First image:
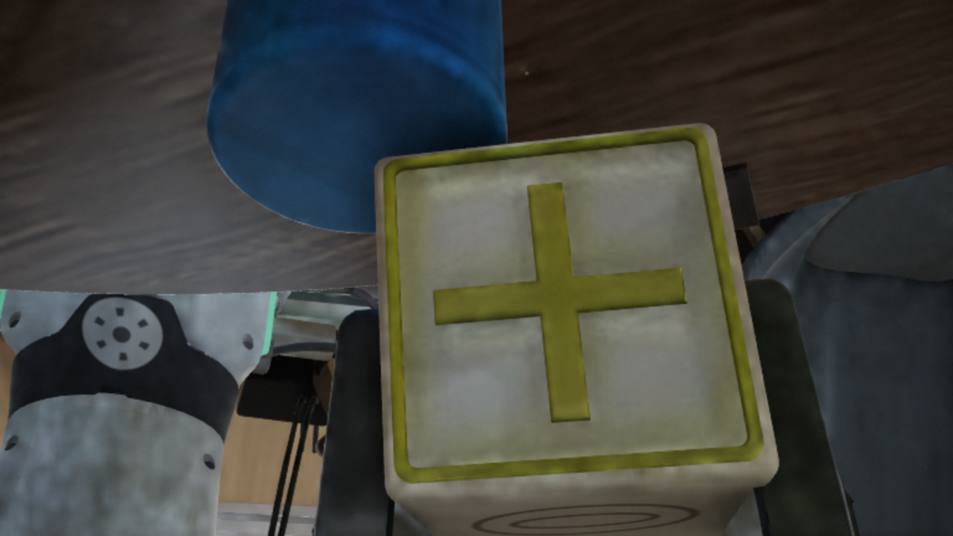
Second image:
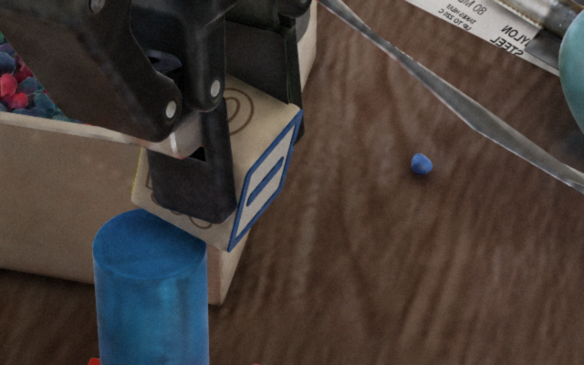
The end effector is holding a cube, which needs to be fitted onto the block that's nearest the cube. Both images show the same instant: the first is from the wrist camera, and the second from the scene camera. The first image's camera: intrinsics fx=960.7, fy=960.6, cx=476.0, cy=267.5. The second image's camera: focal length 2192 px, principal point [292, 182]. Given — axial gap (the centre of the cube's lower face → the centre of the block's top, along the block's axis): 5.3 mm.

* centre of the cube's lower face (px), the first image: [550, 213]
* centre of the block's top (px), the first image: [358, 151]
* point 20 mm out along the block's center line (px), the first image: [347, 327]
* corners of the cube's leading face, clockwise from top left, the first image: [368, 146], [716, 111], [690, 265], [430, 286]
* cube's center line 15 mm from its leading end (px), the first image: [560, 357]
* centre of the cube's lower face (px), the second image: [206, 195]
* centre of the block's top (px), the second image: [149, 243]
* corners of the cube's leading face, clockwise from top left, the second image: [185, 138], [285, 189], [227, 255], [125, 201]
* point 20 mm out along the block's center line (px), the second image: [146, 184]
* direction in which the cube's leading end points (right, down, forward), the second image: [-0.14, 0.69, 0.71]
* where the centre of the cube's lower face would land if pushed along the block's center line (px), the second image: [206, 210]
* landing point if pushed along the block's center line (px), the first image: [547, 171]
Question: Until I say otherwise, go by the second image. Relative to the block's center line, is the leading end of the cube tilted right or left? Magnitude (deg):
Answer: left, 7.3 deg
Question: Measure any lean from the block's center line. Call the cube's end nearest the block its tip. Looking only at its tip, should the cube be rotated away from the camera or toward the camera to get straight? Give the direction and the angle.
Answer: Toward the camera, 5.3°
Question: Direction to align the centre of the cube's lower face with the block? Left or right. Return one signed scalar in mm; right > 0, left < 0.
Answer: -15.1
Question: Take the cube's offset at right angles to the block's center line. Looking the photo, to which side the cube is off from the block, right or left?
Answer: Right
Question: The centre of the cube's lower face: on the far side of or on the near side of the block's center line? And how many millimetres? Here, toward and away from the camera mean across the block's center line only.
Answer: far side, 11.8 mm
